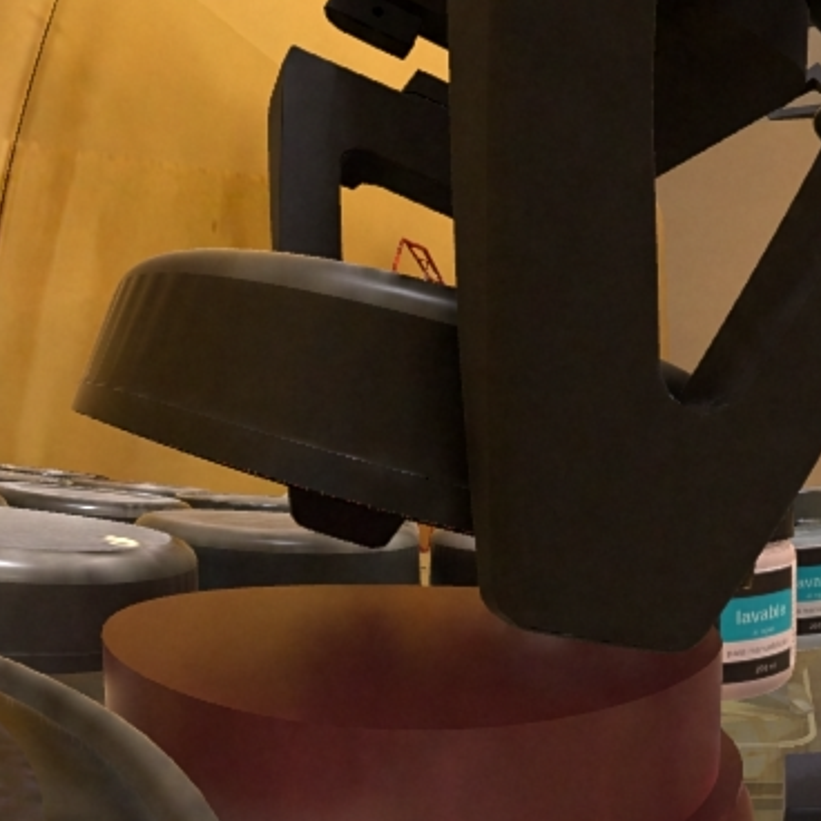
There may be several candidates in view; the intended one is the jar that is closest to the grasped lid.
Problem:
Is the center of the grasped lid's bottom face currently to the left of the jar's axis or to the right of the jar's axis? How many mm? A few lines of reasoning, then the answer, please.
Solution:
Leading end at (405, 519), jar at (412, 630)
Gap along the axis ≈ 11.6 mm
Pushed straight on, it lands at (406, 628)
Its miss has a component of 6.2 px to the left
Scale that way ≈ 9.86 px/mm
Offset = 6.2 / 9.86 = 0.6 mm
So: 0.6 mm left
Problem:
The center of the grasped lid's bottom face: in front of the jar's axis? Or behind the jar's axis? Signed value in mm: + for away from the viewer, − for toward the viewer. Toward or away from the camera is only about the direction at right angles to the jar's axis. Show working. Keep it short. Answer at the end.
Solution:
Leading end at (405, 519), jar at (412, 630)
Gap along the axis ≈ 11.6 mm
Pushed straight on, it lands at (406, 628)
Its miss has a component of 1.6 px away from the viewer
Scale that way ≈ 2.03 px/mm
Offset = 1.6 / 2.03 = 0.8 mm
So: 0.8
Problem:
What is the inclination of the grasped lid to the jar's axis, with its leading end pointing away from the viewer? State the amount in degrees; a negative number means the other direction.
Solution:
-4
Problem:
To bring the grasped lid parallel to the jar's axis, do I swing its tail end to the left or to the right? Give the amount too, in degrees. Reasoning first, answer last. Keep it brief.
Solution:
Leading end at (405, 519)
10 mm back along its center line: (429, 426)
If it were straight, that would be at (406, 422)
The difference has a component of 22.7 px to the right
At about 9.66 px/mm, that's 22.7 / 9.66 = 2.3 mm
Its tail end leans asin(2.3 / 10) = 13° that way, so its leading end points to the left
So: 13° left
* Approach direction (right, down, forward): [0.00, 0.96, -0.26]
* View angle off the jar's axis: 78°
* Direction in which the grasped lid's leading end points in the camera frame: [-0.22, 0.91, -0.36]
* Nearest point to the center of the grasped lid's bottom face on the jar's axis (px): (411, 519)
